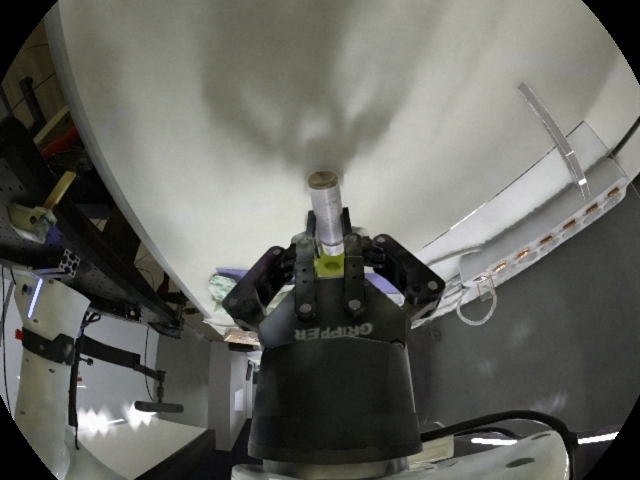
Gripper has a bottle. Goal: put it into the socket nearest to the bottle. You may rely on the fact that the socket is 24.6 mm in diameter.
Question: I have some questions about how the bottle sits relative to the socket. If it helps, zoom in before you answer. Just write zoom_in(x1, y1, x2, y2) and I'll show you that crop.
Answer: zoom_in(280, 180, 400, 300)
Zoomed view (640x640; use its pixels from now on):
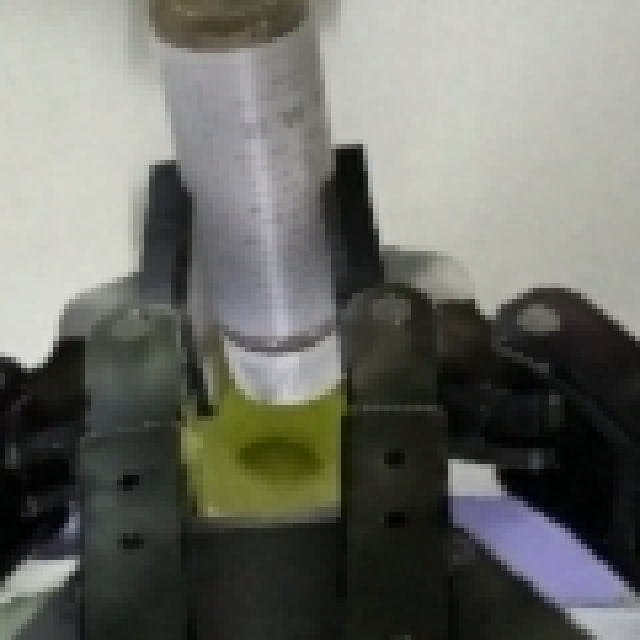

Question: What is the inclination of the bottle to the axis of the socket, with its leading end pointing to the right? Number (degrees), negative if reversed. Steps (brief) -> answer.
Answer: Leading end at [289, 363]
50 mm back along its center line: [253, 135]
If it were straight, that would be at [303, 191]
The difference has a component of 55.7 px to the left
At about 6.77 px/mm, that's 55.7 / 6.77 = 8.2 mm
Its rear end leans asin(8.2 / 50) = 9° that way, so its leading end points to the right
Answer: 9

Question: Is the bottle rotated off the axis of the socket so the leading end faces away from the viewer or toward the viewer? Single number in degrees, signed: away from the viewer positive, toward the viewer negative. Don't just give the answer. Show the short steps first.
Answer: If it were straight, the bottle would be seen about 30° from end-on
It's seen about 44° from end-on
Its rear end leans 44 - 30 = 14° away from the viewer, so its leading end points toward the viewer
Answer: -14
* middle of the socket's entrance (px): [282, 422]
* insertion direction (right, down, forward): [0.01, 0.52, 0.85]
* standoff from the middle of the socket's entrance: 22.6 mm
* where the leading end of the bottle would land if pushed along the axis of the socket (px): [283, 421]
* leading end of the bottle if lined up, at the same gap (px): [287, 364]
